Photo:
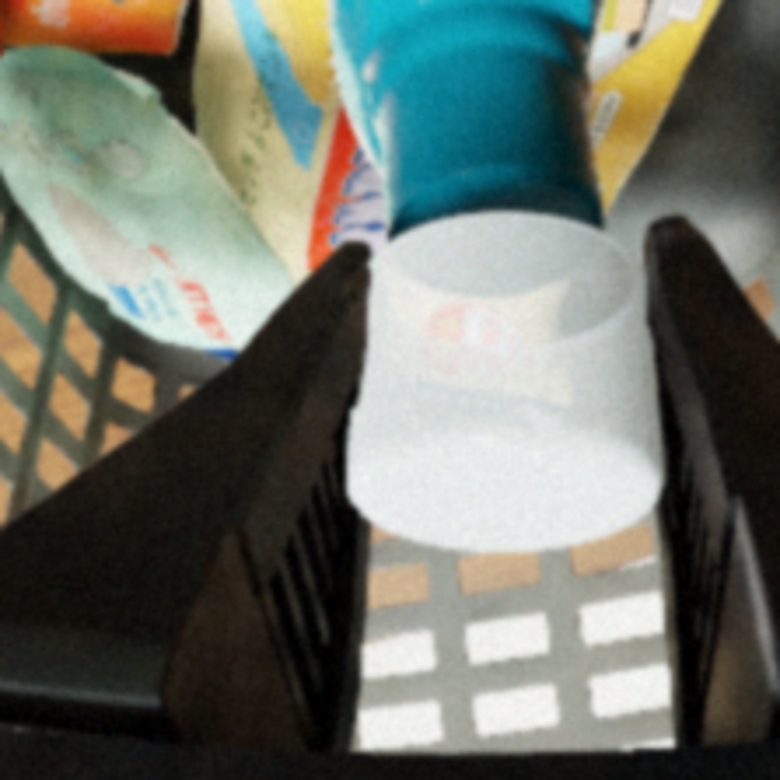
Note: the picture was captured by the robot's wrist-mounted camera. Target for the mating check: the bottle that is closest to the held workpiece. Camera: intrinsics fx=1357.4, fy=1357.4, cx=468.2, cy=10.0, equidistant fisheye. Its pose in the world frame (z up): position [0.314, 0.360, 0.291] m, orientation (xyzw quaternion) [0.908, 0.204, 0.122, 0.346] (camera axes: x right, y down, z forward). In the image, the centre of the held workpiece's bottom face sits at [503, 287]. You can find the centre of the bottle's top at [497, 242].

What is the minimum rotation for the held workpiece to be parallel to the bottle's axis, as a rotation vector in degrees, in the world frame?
[-7, 2, 0]
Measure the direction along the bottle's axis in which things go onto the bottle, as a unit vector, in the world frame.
[0.00, 0.00, -1.00]
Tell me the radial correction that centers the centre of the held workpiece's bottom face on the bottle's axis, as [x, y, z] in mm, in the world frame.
[-0.1, -0.1, 0.0]
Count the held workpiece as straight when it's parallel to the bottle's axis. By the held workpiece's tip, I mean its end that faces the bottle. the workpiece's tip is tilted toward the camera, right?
yes
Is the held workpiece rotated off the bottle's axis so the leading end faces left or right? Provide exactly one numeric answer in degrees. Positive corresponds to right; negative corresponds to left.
+6
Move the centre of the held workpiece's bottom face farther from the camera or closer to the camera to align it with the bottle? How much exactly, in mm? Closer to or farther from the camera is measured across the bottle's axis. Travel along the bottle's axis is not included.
0.0 mm
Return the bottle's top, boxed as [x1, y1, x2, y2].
[389, 172, 604, 304]
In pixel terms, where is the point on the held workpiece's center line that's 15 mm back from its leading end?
[504, 404]
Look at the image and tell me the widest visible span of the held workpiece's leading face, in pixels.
287
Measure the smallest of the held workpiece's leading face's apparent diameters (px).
146
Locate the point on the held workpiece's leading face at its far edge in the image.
[512, 354]
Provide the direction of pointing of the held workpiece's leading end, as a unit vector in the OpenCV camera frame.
[0.01, -0.74, 0.67]
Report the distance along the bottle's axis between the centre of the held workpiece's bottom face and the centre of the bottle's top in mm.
6.6 mm
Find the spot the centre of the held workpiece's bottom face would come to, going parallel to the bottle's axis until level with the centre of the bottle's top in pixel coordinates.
[498, 242]
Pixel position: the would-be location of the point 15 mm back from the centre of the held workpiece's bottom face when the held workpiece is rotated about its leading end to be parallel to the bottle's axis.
[517, 398]
